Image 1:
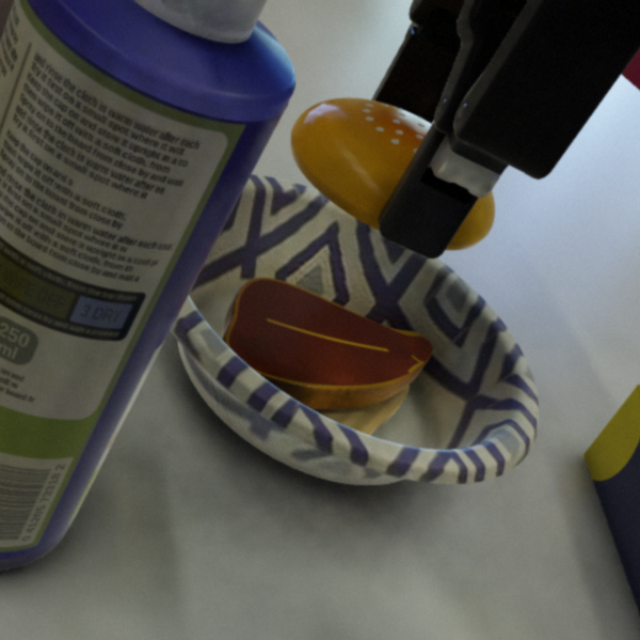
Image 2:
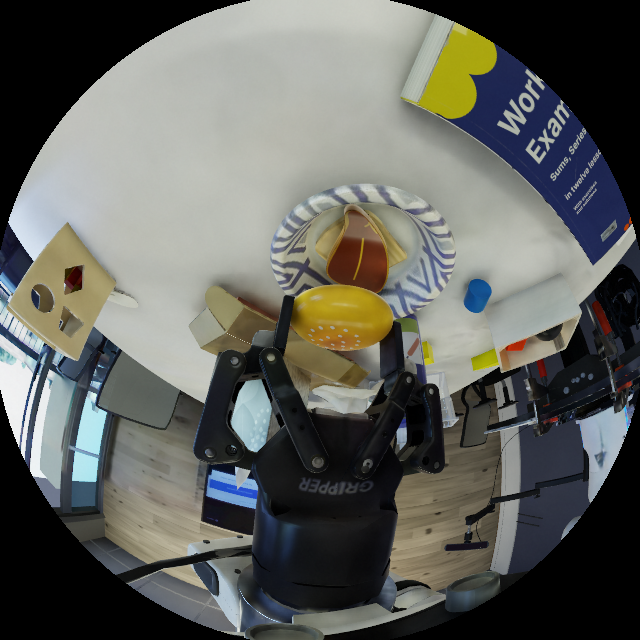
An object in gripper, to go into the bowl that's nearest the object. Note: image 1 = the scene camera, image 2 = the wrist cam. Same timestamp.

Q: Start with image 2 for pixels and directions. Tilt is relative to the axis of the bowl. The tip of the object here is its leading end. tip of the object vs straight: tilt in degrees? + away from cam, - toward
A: -3°
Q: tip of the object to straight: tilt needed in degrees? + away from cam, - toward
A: +3°
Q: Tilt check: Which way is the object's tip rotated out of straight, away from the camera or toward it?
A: The tip is rotated 3° toward the camera.
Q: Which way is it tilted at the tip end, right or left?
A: right
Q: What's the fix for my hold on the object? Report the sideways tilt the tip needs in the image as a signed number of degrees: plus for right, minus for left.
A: -2°
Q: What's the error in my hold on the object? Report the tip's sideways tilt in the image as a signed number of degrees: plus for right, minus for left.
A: 2°
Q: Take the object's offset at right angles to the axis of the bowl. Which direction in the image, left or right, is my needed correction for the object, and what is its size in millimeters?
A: Right, 17.2 mm
